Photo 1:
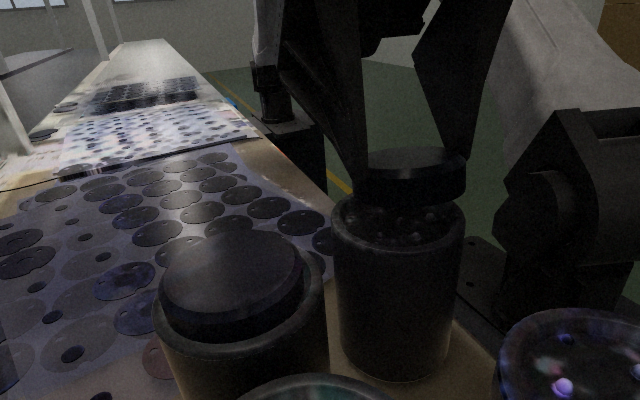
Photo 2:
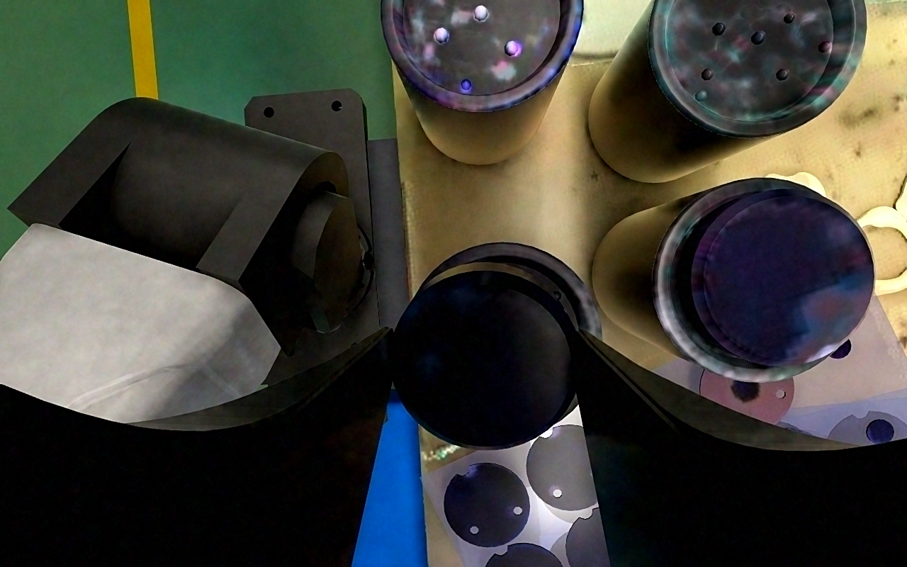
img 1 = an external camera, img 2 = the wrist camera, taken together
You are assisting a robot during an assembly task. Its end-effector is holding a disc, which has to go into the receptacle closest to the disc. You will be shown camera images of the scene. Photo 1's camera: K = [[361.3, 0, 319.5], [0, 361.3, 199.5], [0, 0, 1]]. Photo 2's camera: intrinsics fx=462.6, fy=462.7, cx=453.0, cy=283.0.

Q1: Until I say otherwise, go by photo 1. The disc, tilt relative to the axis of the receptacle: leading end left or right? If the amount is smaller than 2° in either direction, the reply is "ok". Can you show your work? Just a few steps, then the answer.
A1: Leading end at (407, 188)
10 mm back along its center line: (406, 170)
If it were straight, that would be at (408, 171)
The difference has a component of 1.6 px left
At about 1.95 px/mm, that's 1.6 / 1.95 = 0.8 mm
Its tail end leans asin(0.8 / 10) = 5° that way, so its leading end points right
=> right
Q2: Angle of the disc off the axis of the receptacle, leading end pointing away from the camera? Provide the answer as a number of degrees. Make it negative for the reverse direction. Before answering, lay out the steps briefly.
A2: If it were straight, the disc would be seen about 63° from end-on
It's seen about 72° from end-on
Its tail end leans 72 - 63 = 9° farther from the camera, so its leading end points closer to the camera
=> -9
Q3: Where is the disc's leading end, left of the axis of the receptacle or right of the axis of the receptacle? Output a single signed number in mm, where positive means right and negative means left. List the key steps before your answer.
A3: Leading end at (407, 188), receptacle at (395, 212)
Gap along the axis ≈ 13.1 mm
Pushed straight in, it lands at (406, 210)
Its miss has a component of 10.3 px right
Scale that way ≈ 1.86 px/mm
Offset = 10.3 / 1.86 = 5.5 mm
=> 5.5
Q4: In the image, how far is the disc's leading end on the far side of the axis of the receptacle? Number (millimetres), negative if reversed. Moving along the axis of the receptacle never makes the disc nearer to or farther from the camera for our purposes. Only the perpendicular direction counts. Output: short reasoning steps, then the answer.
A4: Leading end at (407, 188), receptacle at (395, 212)
Gap along the axis ≈ 13.1 mm
Pushed straight in, it lands at (406, 210)
Its miss has a component of 3.1 px farther from the camera
Scale that way ≈ 0.91 px/mm
Offset = 3.1 / 0.91 = 3.4 mm
=> 3.4
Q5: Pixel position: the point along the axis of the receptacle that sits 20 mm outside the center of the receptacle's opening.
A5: (396, 179)
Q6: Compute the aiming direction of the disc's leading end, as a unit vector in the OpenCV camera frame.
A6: [0.12, 0.94, 0.32]
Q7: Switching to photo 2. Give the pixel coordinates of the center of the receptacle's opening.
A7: (502, 341)
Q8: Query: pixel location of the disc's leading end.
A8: (484, 348)
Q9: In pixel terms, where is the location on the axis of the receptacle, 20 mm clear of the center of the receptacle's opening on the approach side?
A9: (505, 352)
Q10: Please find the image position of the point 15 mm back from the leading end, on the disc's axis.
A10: (484, 365)
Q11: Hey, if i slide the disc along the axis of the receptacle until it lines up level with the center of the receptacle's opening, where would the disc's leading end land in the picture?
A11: (484, 341)
